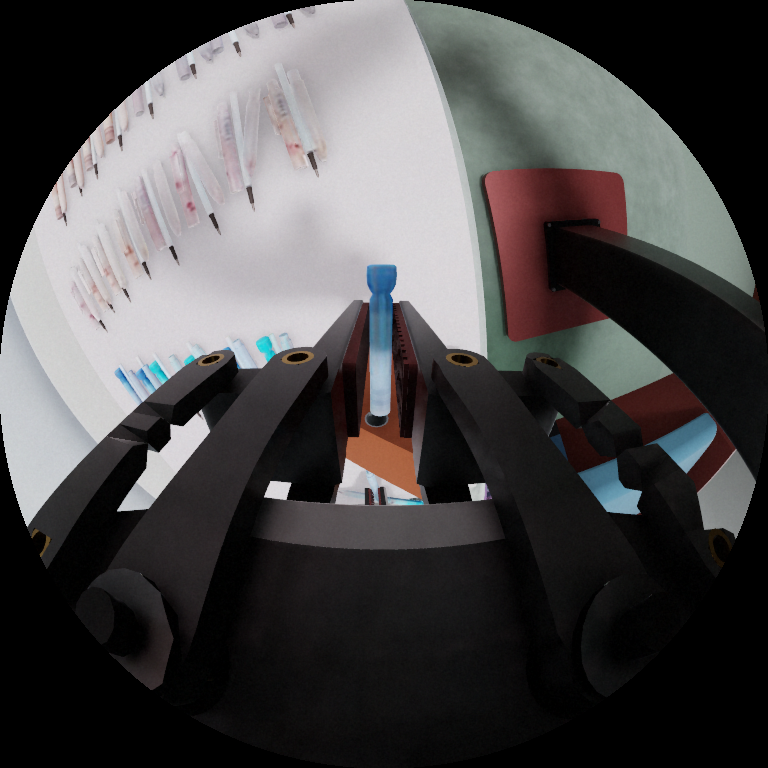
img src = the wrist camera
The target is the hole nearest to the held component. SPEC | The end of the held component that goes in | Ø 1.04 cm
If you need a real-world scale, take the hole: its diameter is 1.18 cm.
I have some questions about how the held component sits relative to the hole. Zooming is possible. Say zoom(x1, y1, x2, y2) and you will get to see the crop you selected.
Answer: zoom(330, 310, 470, 450)
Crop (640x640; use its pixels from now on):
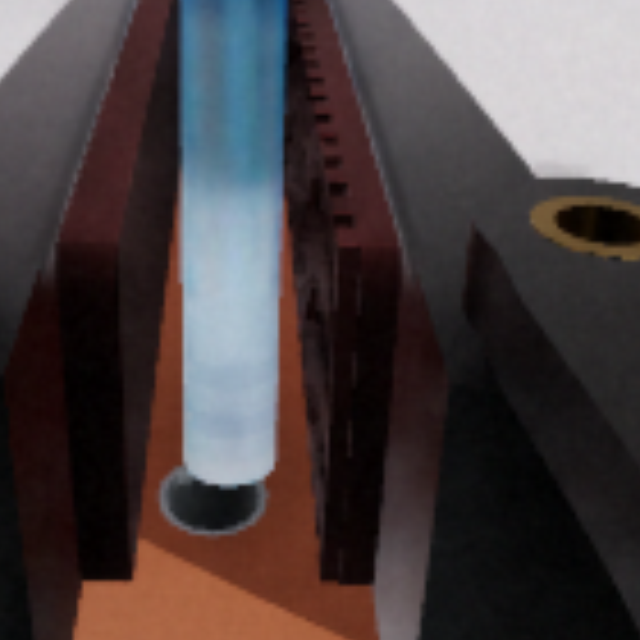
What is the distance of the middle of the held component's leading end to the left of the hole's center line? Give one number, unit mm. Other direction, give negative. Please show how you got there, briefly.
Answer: Leading end at [229, 461], hole at [212, 496]
Gap along the axis ≈ 9.5 mm
Pushed straight in, it lands at [228, 517]
Its miss has a component of 16.1 px right
Scale that way ≈ 8.07 px/mm
Offset = 16.1 / 8.07 = 2.0 mm
So: -2.0
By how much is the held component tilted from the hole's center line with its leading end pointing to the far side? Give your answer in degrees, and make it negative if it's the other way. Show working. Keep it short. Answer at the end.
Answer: If it were straight, the held component would be seen about 46° from end-on
It's seen about 58° from end-on
Its back end leans 58 - 46 = 12° to the far side, so its leading end points to the near side
So: -12
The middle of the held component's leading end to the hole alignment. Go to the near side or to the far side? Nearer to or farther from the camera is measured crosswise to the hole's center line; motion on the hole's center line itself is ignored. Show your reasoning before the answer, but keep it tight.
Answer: Leading end at [229, 461], hole at [212, 496]
Gap along the axis ≈ 9.5 mm
Pushed straight in, it lands at [228, 517]
Its miss has a component of 20.9 px to the near side
Scale that way ≈ 5.76 px/mm
Offset = 20.9 / 5.76 = 3.6 mm
So: far side
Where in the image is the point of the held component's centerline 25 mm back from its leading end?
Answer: [231, 264]
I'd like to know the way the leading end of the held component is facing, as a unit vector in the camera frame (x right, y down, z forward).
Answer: [-0.01, 0.90, 0.44]
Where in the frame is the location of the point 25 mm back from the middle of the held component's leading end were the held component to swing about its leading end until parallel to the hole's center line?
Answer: [232, 288]
